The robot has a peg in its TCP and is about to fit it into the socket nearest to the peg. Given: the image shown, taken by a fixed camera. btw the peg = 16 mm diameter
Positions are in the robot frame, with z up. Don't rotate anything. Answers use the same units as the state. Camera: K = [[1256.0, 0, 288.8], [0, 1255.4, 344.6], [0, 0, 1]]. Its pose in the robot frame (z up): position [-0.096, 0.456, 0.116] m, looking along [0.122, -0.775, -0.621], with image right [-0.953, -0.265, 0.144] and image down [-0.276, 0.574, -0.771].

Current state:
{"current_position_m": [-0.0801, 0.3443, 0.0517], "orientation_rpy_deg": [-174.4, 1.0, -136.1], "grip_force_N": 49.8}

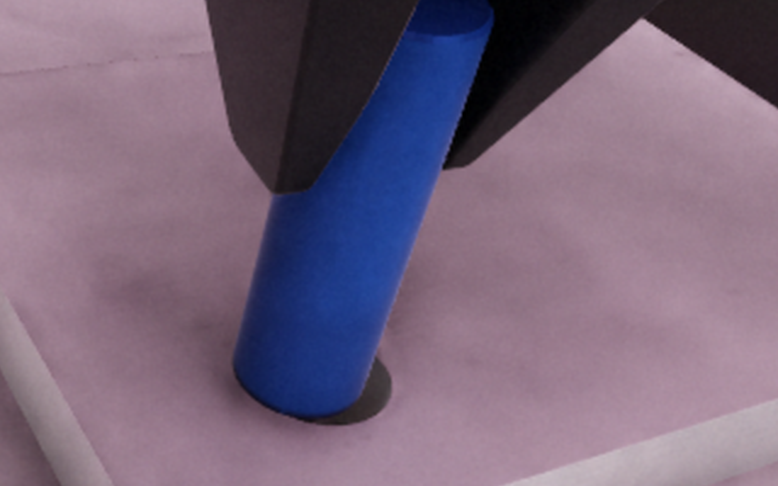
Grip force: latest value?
49.8 N
